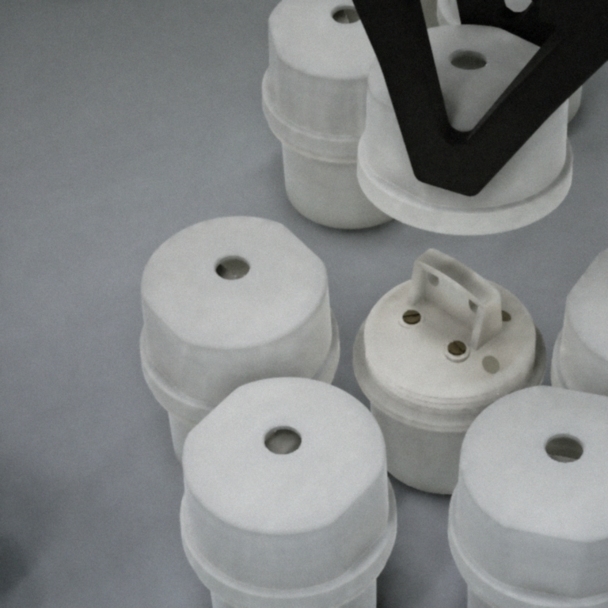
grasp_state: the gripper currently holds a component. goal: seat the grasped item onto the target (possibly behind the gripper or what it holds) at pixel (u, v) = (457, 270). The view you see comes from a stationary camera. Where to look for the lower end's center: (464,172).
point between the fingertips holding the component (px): (473,126)
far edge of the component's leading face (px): (465,113)
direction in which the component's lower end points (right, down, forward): [0.01, 0.78, 0.63]
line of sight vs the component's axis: 55°
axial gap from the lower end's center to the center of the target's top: 27 mm
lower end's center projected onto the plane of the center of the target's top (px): (461,253)
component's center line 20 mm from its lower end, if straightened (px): (465,107)
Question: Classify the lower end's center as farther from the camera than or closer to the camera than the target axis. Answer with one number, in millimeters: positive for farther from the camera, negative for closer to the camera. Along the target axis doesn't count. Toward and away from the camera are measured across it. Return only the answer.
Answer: 6
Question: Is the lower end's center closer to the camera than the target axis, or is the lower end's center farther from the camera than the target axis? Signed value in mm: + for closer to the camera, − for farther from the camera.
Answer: -6
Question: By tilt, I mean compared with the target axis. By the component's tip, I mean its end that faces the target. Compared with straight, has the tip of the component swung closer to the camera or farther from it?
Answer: closer
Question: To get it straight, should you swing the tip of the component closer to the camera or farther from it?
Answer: farther
